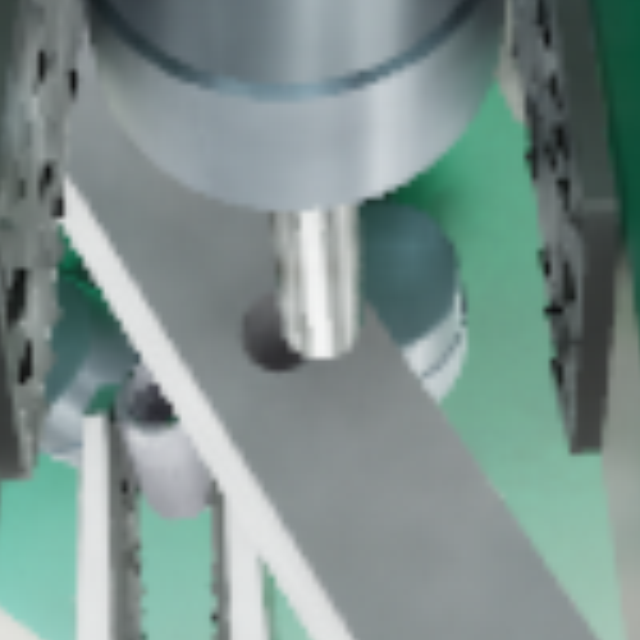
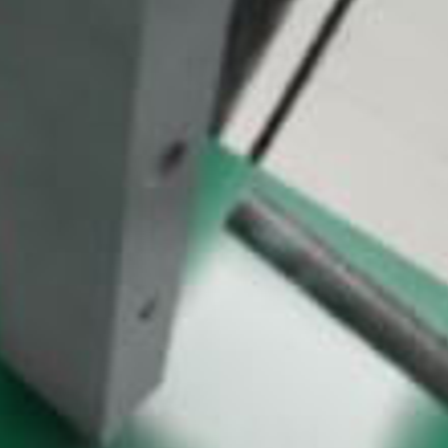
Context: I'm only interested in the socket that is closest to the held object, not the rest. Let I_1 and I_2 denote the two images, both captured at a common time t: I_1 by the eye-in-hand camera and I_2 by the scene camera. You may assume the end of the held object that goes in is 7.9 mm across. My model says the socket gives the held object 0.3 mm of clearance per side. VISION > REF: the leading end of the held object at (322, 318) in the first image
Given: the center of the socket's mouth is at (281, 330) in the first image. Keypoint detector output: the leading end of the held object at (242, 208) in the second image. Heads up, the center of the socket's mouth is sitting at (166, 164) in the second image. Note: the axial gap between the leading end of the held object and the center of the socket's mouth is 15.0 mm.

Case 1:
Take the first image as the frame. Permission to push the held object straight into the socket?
Not yet. Move the held object 4.2 mm left and 5.6 mm away from the camera. Then guide it straight in.
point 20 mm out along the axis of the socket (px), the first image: (268, 251)
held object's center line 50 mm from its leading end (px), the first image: (303, 72)
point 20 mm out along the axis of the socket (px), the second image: (269, 245)
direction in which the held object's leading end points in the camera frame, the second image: [-0.76, -0.59, 0.27]
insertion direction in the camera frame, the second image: [-0.77, -0.58, 0.25]
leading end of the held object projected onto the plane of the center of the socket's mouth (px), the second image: (162, 146)
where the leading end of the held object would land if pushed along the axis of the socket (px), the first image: (329, 375)
